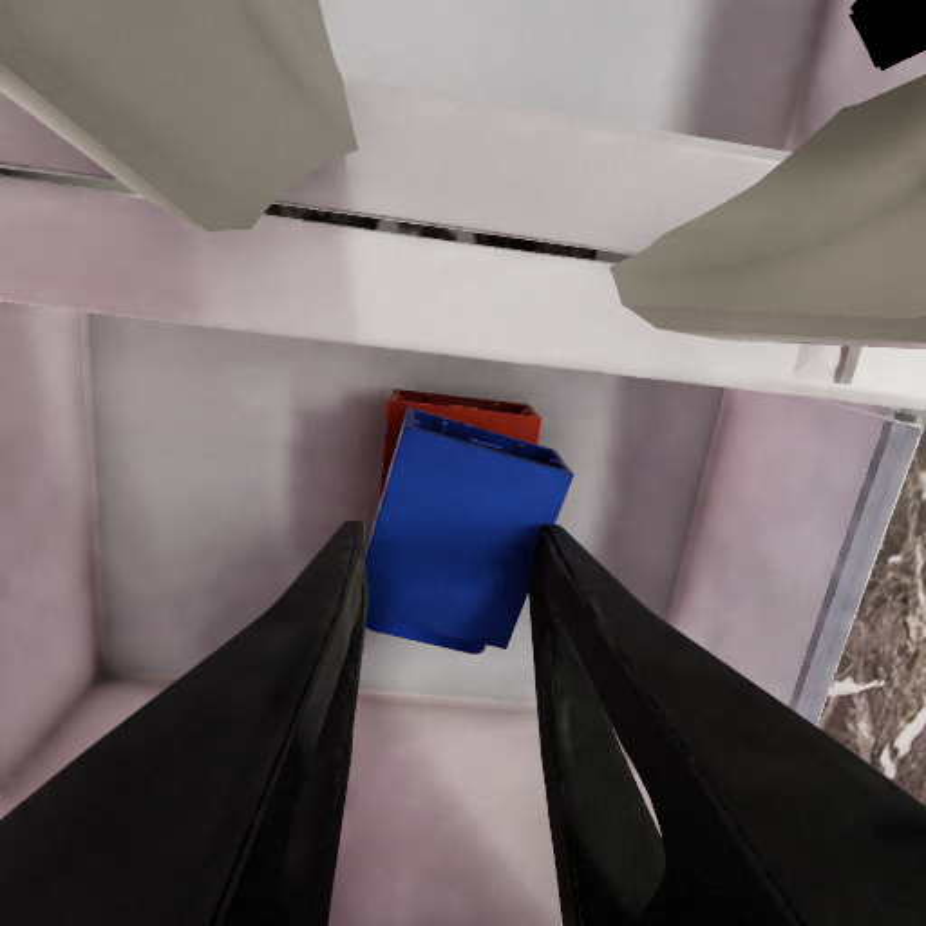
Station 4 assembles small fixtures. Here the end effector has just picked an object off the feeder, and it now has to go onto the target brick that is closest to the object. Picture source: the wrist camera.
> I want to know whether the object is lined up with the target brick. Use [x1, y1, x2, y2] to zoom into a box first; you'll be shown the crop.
[260, 310, 640, 690]
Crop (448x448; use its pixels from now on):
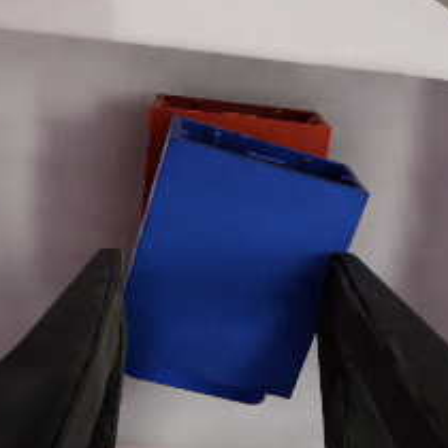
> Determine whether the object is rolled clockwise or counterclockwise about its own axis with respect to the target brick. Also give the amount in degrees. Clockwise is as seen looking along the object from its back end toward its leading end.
clockwise, 10°
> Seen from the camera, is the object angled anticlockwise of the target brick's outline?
No
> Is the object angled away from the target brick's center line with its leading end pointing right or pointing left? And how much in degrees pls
left, 1°
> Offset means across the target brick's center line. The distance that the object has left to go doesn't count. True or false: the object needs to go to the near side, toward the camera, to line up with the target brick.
True
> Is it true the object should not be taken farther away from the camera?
Yes
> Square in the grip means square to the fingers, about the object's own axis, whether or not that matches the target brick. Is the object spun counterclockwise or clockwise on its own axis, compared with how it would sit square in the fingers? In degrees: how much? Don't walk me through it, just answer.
clockwise, 15°
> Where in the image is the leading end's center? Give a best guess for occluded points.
[229, 239]
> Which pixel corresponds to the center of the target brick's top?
[229, 221]
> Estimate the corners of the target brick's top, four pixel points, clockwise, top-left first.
[149, 105], [334, 126], [300, 325], [130, 309]
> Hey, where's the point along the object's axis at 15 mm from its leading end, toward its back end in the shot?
[234, 275]
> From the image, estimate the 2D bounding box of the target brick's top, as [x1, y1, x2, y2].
[130, 105, 334, 325]
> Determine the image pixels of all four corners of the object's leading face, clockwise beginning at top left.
[173, 113], [348, 165], [279, 349], [115, 309]
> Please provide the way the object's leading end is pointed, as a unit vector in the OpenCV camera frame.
[-0.06, -0.30, 0.95]
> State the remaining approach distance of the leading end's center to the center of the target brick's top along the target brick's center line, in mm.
2 mm
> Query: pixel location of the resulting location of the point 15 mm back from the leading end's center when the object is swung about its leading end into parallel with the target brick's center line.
[233, 273]
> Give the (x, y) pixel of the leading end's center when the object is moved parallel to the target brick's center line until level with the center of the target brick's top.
[229, 235]
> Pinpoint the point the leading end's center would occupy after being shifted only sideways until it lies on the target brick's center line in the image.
[229, 224]
